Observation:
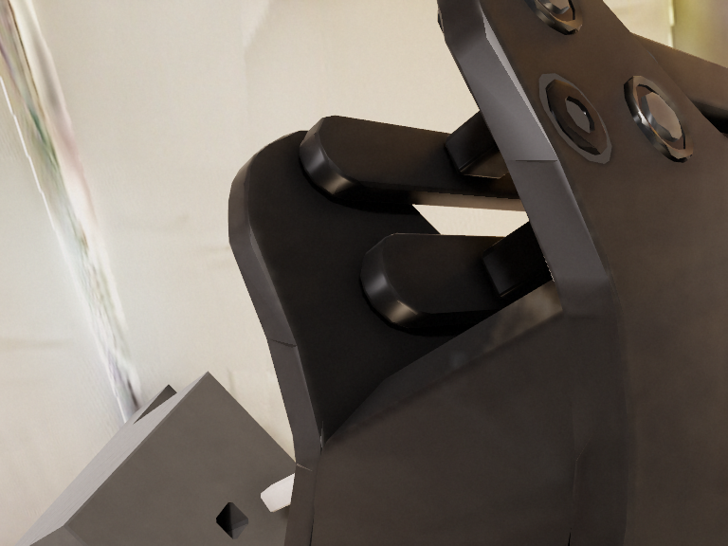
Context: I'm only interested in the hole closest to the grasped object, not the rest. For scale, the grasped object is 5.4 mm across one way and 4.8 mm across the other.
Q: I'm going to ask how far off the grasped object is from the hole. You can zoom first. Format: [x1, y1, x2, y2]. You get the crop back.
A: [180, 416, 310, 546]
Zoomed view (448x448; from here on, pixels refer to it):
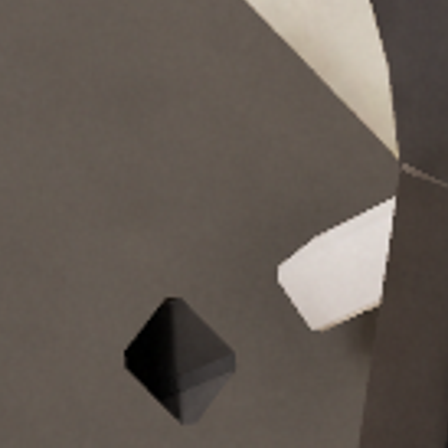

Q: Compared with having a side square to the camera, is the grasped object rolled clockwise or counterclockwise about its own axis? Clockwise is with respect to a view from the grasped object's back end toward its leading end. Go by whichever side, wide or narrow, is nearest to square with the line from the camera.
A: Counterclockwise

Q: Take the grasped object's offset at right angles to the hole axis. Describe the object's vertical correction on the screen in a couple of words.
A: Move it down

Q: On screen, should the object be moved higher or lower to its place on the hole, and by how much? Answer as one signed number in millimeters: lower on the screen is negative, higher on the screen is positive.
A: -1.0 mm

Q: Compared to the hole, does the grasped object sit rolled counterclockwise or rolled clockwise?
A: Clockwise

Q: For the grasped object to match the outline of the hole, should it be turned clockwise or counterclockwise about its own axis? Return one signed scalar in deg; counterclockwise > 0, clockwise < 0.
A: 13

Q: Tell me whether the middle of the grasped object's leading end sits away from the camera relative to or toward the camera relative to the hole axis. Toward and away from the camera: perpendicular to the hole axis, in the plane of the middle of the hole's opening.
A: Away

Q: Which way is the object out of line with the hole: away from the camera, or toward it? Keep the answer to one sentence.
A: It is out of line away from the camera.

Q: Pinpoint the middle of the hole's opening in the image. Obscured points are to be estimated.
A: (180, 360)

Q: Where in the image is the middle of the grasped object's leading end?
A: (317, 284)

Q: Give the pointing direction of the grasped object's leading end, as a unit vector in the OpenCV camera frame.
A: [-0.56, 0.43, 0.71]

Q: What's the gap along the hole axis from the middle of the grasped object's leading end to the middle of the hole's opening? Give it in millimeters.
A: 17.6 mm

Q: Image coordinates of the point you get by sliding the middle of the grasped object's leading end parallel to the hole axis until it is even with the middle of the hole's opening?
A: (196, 338)

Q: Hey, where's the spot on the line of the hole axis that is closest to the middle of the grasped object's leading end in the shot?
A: (302, 307)

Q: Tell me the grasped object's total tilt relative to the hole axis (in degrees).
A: 2°
